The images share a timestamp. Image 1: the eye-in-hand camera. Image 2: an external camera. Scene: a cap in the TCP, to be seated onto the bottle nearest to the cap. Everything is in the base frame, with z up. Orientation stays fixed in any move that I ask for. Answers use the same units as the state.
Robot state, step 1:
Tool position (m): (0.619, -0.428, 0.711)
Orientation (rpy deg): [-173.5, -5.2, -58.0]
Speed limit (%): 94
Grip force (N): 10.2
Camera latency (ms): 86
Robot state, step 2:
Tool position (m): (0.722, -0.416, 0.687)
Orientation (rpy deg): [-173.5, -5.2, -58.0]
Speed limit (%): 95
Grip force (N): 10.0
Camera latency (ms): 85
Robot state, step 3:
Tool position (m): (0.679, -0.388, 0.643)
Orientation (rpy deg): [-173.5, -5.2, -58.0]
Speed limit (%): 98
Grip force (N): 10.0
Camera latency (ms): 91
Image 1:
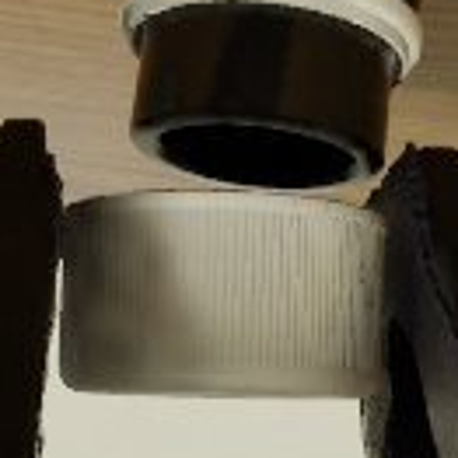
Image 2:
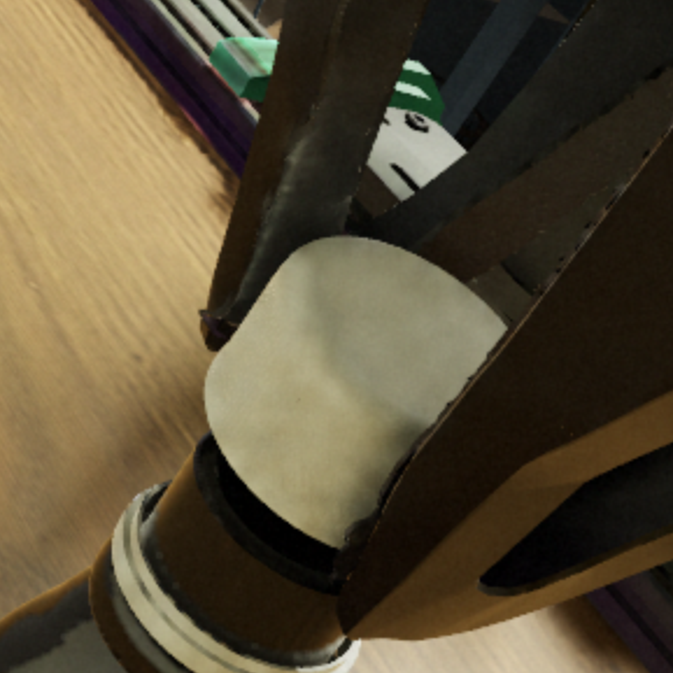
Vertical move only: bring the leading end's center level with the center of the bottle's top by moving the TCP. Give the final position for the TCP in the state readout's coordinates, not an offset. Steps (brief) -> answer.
Now at (0.679, -0.388, 0.643)
Move by (0.000, 0.000, -0.006)
x: 0.679 + 0.000 = 0.679
y: -0.388 + 0.000 = -0.388
z: 0.643 - 0.006 = 0.637
Answer: (0.679, -0.388, 0.637)

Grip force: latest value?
10.0 N
